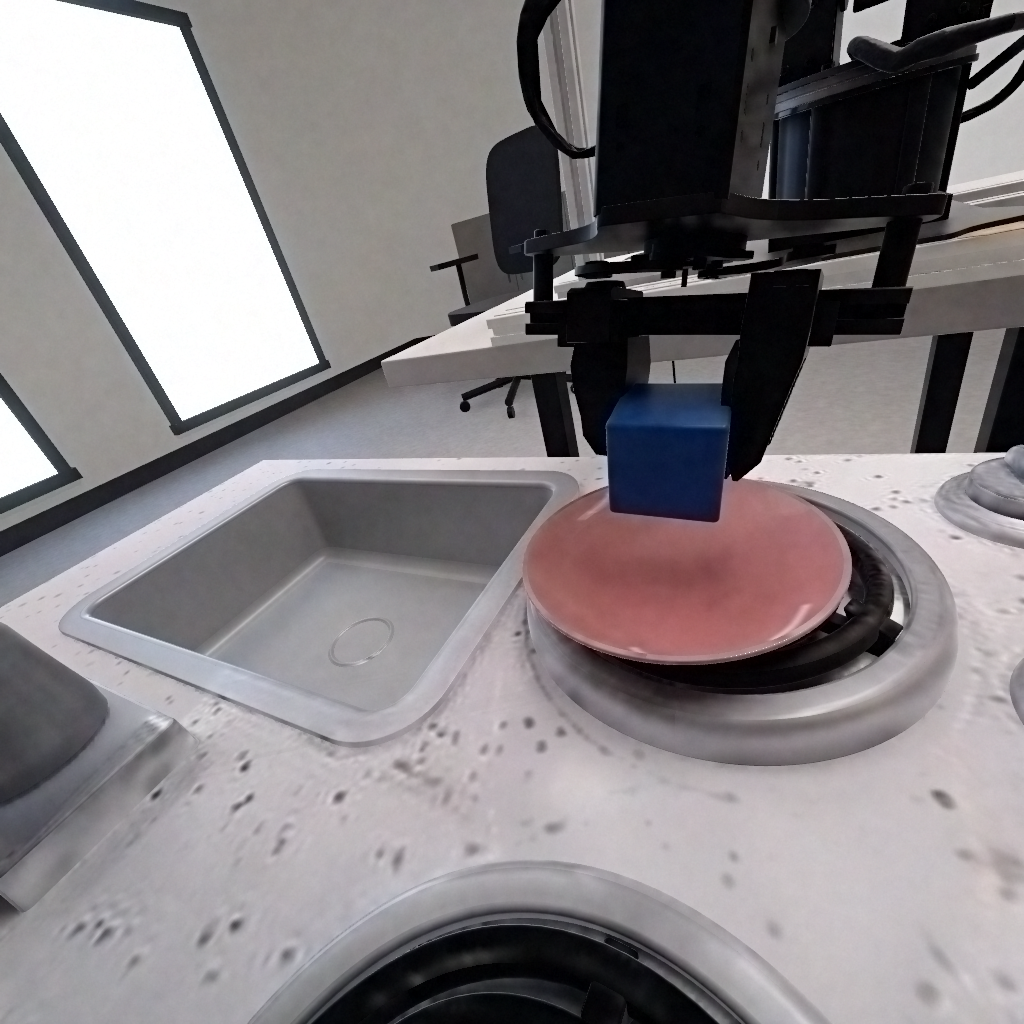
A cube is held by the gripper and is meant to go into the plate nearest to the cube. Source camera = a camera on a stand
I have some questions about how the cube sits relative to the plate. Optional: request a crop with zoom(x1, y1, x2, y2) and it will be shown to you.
zoom(430, 300, 1000, 870)
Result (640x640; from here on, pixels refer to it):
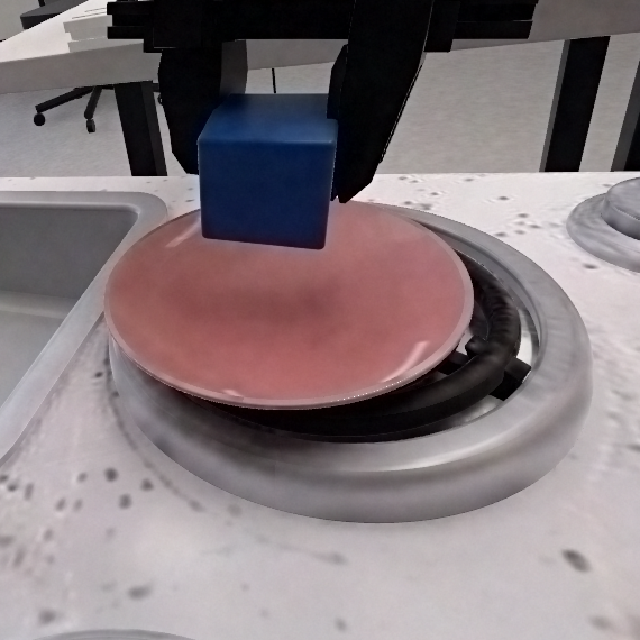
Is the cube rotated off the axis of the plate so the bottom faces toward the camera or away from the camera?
Away
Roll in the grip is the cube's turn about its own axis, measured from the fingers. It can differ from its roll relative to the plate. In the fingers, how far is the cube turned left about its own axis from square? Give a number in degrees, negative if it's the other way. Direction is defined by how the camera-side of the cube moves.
-9
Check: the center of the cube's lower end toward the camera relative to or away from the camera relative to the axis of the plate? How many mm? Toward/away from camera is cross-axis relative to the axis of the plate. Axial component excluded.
Away, 0.9 mm
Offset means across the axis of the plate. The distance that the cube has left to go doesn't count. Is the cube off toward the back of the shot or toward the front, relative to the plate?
Toward the back
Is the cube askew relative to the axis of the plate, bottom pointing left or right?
Left
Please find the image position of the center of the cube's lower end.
[267, 215]
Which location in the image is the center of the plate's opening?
[268, 273]
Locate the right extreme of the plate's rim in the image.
[453, 264]
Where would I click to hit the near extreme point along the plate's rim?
[277, 397]
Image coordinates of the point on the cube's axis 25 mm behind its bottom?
[270, 131]
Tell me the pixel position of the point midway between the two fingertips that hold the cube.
[270, 184]
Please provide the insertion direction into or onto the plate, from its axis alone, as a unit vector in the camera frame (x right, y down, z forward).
[0.22, 0.85, 0.48]
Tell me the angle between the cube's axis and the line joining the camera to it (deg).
57°
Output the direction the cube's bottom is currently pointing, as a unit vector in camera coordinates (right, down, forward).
[0.15, 0.82, 0.56]
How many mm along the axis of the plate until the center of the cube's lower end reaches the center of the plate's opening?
19.1 mm
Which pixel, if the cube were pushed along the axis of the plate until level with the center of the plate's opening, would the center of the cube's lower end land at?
[272, 271]
